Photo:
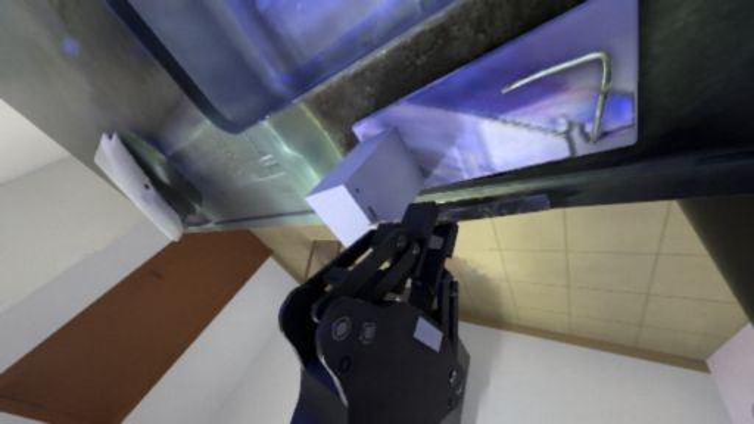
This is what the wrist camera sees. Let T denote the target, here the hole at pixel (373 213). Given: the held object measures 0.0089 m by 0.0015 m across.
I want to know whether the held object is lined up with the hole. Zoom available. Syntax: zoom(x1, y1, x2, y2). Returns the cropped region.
zoom(320, 160, 470, 310)
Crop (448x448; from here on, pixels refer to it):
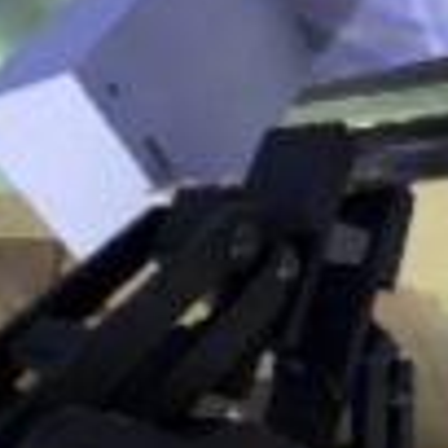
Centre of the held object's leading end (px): (157, 202)
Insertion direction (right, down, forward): [-0.75, 0.14, 0.65]
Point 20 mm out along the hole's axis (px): (232, 143)
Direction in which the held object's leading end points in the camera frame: [-0.74, 0.15, 0.65]
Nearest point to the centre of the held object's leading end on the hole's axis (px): (163, 156)
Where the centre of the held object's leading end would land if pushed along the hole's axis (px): (153, 202)

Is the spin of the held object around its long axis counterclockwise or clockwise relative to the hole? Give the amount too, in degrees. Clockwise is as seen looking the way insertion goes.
Hard to tell from this view: somewhere between 4° counterclockwise and 43° counterclockwise. A closer look or another angle would help.

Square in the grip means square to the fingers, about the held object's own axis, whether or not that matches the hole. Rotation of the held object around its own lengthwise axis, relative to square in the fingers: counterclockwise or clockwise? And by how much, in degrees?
Can't tell exactly from this view: probably between 8° clockwise and 31° counterclockwise. I'd look again from closer, or from another side.

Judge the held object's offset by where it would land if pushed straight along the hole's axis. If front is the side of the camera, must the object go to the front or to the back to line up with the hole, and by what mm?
To the back, 4.3 mm.

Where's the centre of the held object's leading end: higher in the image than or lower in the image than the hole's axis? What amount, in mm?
Lower, 9.8 mm
